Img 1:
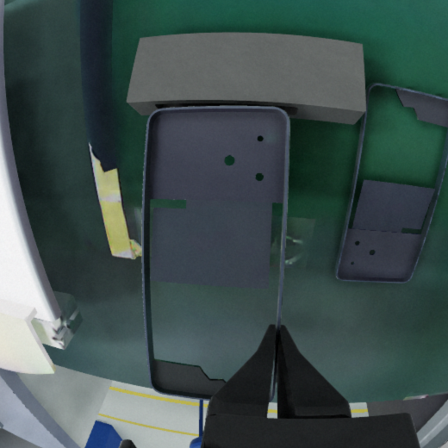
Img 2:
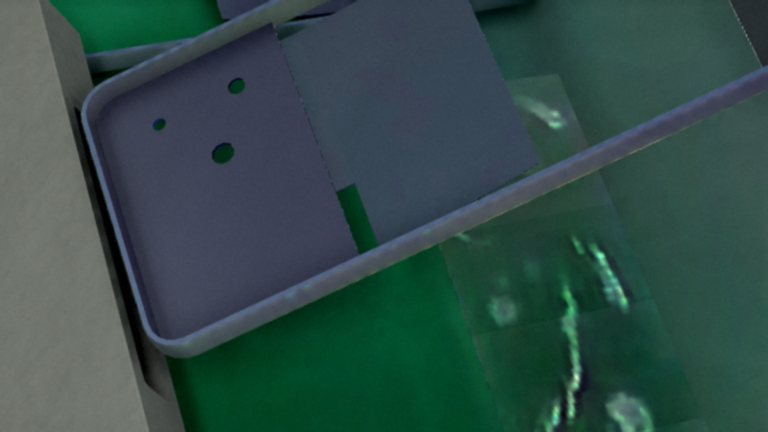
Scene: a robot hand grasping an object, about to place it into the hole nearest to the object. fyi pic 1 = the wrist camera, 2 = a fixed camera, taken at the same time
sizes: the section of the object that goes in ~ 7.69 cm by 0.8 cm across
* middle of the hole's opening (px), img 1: (225, 107)
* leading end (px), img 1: (217, 107)
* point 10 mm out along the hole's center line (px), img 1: (223, 123)
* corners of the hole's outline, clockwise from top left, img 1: (154, 104), (298, 107), (296, 115), (160, 111)
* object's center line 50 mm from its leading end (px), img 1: (212, 200)
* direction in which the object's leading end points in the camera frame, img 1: [0.04, -1.00, -0.08]
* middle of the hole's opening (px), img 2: (119, 248)
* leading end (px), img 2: (116, 228)
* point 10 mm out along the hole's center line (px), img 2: (157, 230)
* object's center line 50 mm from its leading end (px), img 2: (311, 133)
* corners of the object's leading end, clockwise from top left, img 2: (75, 106), (88, 122), (159, 357), (145, 344)
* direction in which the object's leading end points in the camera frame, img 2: [-0.90, 0.43, 0.12]
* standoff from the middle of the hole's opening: 4.2 mm
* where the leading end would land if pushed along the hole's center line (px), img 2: (100, 236)
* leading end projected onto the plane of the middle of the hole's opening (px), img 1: (218, 100)

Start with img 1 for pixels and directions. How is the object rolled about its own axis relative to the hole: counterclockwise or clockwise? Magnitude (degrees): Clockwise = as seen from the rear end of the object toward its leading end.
counterclockwise, 1 degree

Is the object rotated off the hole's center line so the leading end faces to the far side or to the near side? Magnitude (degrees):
near side, 2 degrees

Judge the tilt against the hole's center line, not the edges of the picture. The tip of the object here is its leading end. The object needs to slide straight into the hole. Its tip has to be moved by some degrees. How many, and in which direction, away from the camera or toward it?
2 degrees, away from the camera.

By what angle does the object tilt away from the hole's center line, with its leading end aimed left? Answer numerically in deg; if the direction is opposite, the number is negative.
2

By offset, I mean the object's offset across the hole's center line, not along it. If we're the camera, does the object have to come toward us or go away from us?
away from us

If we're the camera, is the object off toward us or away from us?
toward us

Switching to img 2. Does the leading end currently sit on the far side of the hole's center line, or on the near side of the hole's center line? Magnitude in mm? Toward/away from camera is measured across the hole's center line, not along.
near side, 9.9 mm

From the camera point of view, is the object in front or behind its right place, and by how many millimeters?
In front, 9.9 mm
